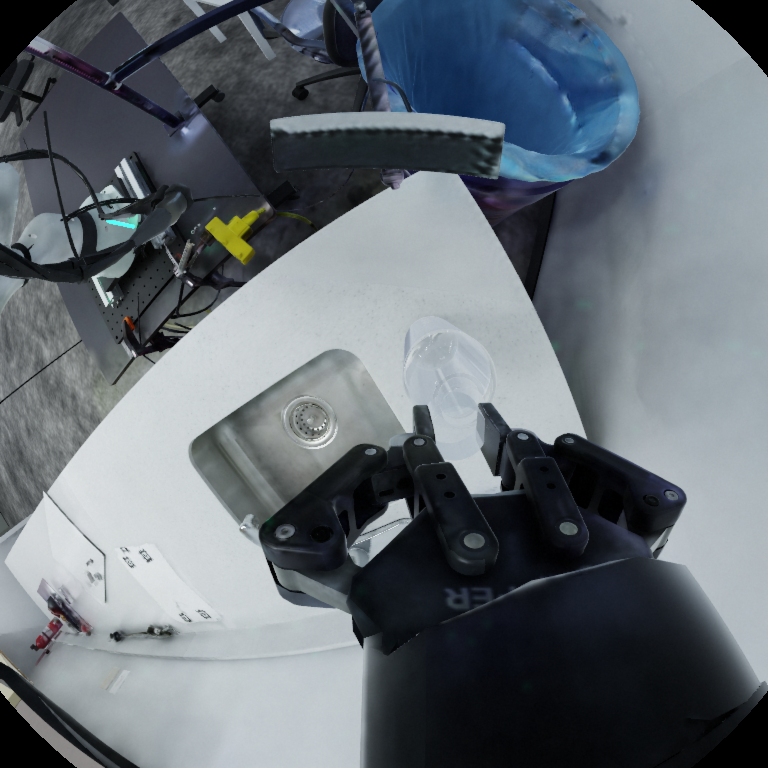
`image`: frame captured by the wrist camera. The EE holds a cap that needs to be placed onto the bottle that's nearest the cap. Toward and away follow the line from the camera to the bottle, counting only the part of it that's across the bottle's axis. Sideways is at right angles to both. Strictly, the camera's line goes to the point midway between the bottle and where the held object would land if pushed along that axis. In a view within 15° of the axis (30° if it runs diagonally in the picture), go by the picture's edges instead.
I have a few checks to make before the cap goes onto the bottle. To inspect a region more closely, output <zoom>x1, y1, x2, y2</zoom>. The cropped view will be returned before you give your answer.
<zoom>360, 330, 520, 490</zoom>
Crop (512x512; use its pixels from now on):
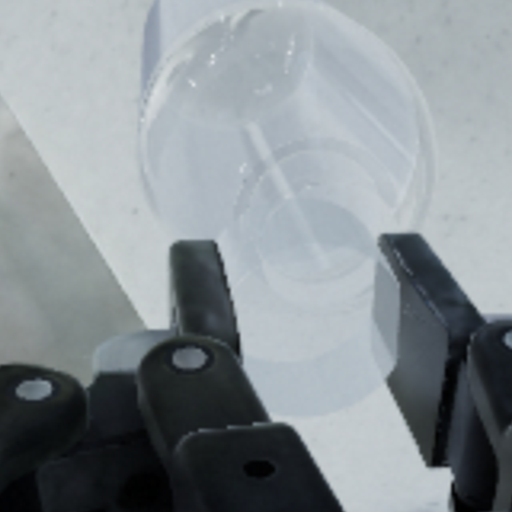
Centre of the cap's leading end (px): (293, 282)
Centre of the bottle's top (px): (318, 222)
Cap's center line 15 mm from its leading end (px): (309, 327)
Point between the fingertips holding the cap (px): (292, 286)
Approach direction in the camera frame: [0.07, -0.25, 0.96]
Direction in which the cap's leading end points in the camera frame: [0.02, -0.35, 0.94]
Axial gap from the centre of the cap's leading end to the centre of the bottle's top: 37.1 mm
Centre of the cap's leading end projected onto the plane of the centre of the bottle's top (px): (269, 215)
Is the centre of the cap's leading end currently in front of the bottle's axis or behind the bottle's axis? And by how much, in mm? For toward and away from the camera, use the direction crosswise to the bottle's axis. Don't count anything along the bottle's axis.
In front, 5.2 mm
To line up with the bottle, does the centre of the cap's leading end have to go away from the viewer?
Yes
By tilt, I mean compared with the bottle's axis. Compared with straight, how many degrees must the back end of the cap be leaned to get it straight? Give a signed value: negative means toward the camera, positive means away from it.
-6°
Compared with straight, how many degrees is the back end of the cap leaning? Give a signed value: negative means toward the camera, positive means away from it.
+6°
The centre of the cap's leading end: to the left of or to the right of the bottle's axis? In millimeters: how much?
Left, 8.2 mm
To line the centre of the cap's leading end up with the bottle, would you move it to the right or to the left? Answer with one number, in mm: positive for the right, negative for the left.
+8.2
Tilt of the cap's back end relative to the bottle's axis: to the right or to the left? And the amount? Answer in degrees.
0 degrees
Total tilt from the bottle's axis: 6 degrees
